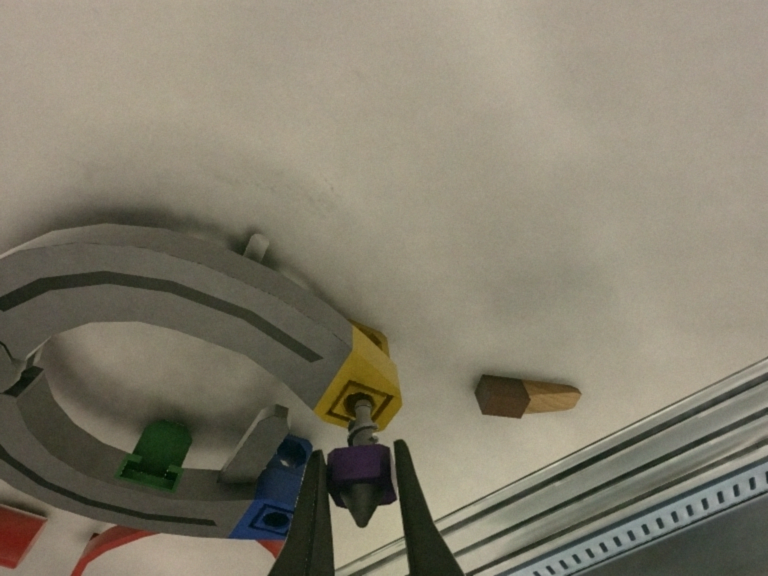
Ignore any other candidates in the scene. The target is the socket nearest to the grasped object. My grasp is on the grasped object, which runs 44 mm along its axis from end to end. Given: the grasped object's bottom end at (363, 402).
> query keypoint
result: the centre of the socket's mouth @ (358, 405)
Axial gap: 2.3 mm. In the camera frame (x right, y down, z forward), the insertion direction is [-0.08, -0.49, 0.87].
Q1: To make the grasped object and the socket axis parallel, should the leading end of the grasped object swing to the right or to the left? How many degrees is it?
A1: Left, 3°
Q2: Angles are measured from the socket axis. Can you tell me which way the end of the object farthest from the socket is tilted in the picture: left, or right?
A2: Left
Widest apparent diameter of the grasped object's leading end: 16 px
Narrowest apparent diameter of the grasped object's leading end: 10 px
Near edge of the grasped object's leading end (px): (363, 398)
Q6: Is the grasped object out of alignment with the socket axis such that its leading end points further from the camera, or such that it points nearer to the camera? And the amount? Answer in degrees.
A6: Nearer, 10°
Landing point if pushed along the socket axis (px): (363, 398)
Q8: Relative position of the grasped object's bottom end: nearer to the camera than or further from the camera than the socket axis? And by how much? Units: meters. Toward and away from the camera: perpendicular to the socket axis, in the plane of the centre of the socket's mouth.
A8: Nearer, 0.0035 m
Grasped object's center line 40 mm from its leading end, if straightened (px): (367, 500)
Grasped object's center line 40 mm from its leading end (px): (362, 513)
